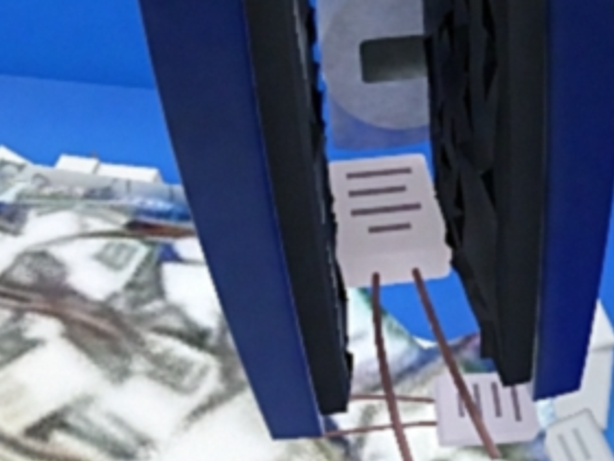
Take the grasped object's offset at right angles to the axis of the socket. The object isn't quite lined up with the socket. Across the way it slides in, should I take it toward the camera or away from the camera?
toward

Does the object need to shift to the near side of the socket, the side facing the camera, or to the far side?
near

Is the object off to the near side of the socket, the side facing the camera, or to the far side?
far

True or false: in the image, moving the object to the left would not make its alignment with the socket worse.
False

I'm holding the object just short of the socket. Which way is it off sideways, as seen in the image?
Left.
